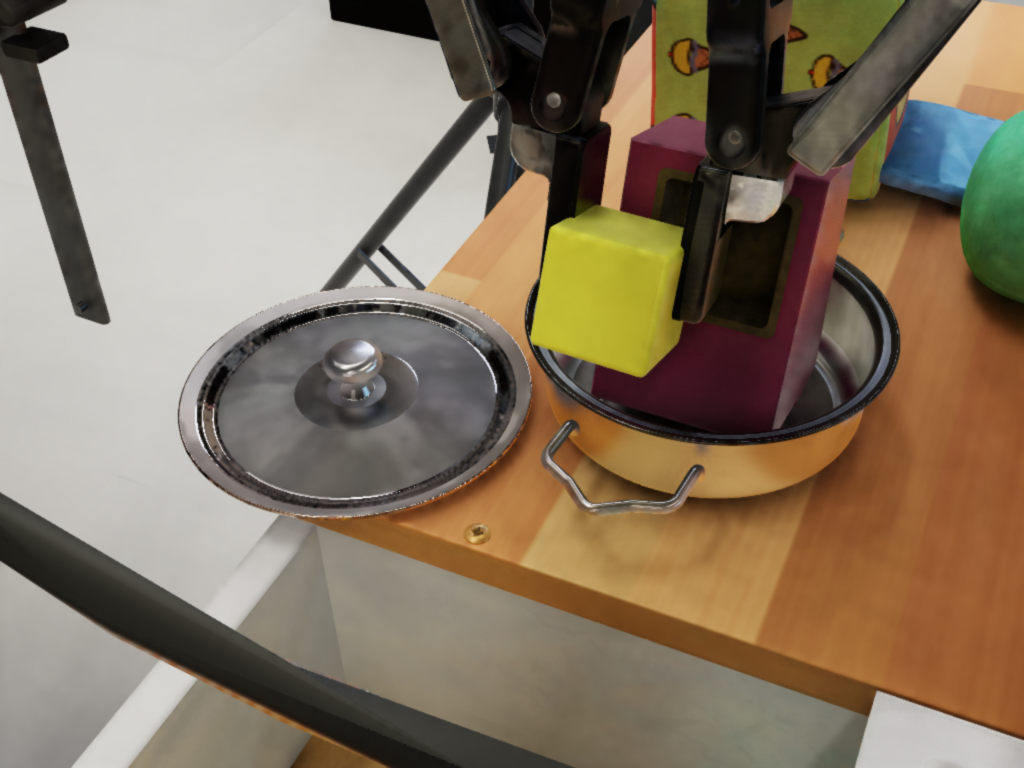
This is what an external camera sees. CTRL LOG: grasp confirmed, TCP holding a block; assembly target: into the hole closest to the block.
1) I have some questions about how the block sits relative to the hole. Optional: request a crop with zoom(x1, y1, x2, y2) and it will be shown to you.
zoom(460, 30, 900, 470)
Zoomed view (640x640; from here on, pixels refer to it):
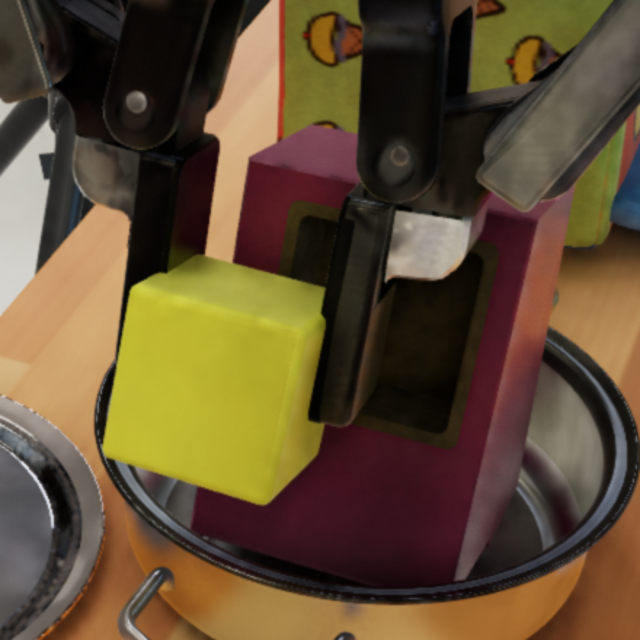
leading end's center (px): (255, 354)
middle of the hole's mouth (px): (373, 325)
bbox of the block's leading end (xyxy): [162, 250, 356, 458]
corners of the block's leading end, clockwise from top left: (192, 250), (356, 293), (318, 458), (162, 411)
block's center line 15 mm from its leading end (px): (227, 375)
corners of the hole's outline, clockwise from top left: (300, 213), (485, 255), (445, 436), (270, 390)
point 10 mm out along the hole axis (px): (357, 341)
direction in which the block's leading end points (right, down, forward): [0.40, -0.31, 0.86]
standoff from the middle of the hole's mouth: 9.1 mm
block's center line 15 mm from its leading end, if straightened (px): (225, 379)
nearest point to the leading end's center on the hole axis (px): (358, 339)
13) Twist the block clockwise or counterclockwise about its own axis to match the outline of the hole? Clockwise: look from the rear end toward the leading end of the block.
counterclockwise
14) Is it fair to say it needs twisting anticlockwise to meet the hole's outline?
Yes
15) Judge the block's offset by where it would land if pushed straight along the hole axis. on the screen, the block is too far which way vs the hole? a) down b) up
a
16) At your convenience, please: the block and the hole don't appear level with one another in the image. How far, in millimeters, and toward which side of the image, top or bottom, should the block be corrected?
Toward the top, 4.9 mm
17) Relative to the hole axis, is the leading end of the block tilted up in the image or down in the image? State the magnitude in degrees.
3° down
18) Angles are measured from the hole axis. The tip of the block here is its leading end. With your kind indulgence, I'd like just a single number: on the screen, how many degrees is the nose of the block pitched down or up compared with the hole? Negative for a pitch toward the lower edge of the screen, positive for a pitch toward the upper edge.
-3°
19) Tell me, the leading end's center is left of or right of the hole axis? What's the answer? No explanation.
left
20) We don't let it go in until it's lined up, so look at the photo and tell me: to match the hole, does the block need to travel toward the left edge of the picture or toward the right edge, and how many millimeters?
Toward the right edge, 17.7 mm
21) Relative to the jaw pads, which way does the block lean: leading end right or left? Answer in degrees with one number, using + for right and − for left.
+2
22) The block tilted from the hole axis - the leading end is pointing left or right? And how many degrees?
1° left
